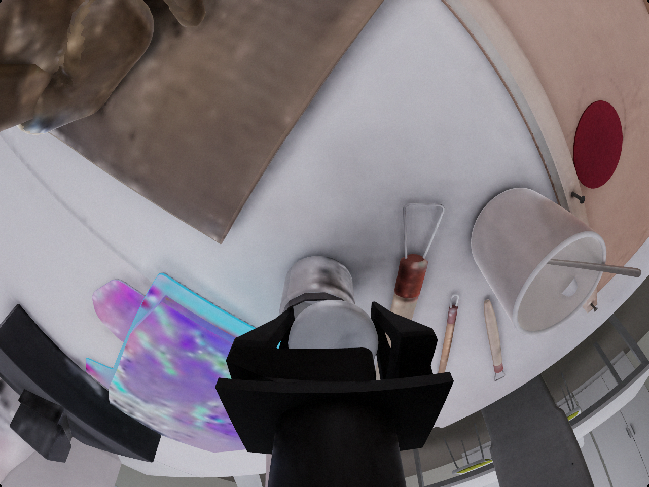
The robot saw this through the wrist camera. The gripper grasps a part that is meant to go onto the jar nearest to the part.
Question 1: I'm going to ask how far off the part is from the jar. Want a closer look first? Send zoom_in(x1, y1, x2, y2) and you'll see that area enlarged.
zoom_in(260, 250, 420, 410)
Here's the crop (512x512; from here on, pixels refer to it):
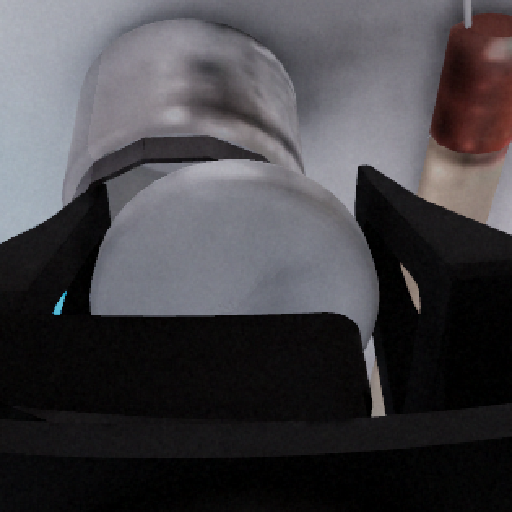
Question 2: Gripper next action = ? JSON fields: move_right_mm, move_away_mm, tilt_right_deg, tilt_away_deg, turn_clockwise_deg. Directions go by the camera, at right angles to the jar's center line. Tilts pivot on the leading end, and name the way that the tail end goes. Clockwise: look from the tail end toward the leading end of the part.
{"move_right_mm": -11.3, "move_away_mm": 3.0, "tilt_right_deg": 1, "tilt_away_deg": 22, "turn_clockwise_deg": 0}
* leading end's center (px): (234,287)
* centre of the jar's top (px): (183,240)
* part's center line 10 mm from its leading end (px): (235,310)
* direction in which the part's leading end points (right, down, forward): [0.01, -0.16, 0.99]
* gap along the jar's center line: 1.7 cm
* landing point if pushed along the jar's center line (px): (232,231)
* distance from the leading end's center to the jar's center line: 1.2 cm
